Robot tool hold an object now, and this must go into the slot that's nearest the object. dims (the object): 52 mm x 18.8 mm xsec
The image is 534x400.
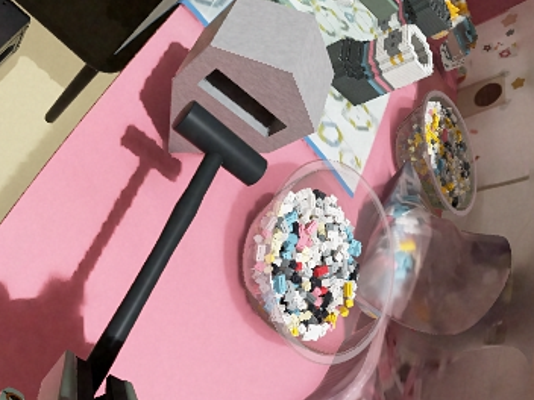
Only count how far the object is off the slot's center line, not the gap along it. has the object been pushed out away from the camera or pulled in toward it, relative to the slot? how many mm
pulled in toward the camera, 16.6 mm
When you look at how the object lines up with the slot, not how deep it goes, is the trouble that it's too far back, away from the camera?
No
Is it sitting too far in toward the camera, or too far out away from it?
Too far in toward the camera
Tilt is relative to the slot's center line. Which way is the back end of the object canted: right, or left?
It's canted left.
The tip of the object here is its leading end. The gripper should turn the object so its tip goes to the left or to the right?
So the tip goes to the left.
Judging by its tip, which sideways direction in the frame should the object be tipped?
Left
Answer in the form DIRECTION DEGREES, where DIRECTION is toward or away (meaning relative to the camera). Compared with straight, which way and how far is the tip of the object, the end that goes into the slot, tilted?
toward 4
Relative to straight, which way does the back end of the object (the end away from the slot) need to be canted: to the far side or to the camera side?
Camera side
